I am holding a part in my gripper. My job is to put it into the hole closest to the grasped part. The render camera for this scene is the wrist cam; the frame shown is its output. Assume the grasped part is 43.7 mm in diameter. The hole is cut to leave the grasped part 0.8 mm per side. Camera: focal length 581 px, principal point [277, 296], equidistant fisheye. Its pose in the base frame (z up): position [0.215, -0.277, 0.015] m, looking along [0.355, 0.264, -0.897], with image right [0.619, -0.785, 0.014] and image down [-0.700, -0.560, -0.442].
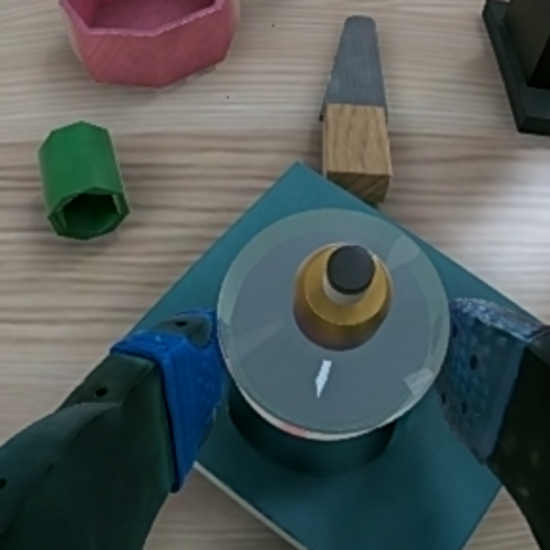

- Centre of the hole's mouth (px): [320, 377]
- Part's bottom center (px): [327, 339]
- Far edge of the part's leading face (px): [349, 249]
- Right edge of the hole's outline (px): [414, 400]
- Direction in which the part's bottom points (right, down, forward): [0.01, 0.29, 0.96]
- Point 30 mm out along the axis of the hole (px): [333, 325]
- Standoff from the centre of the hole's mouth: 1.0 cm
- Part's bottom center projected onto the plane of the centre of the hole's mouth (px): [323, 355]

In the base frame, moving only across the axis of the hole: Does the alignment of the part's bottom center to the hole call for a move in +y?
No

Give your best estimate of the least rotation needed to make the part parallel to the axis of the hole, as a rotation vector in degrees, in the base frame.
[-5, 8, 0]

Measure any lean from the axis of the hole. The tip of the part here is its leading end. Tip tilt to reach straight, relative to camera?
10° toward the camera.

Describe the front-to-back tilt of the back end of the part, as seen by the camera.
Leaning toward the camera

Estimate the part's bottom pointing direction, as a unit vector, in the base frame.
[0.15, 0.08, -0.99]

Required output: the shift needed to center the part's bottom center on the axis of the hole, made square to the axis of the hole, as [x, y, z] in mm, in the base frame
[-4.8, -2.7, 0.0]

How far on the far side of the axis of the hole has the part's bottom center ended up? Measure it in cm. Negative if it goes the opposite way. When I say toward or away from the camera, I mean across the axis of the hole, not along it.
0.5

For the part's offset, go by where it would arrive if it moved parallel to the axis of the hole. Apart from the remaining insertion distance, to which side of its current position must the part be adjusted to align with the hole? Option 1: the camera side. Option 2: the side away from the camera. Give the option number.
1

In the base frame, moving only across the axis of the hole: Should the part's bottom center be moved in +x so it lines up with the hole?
No
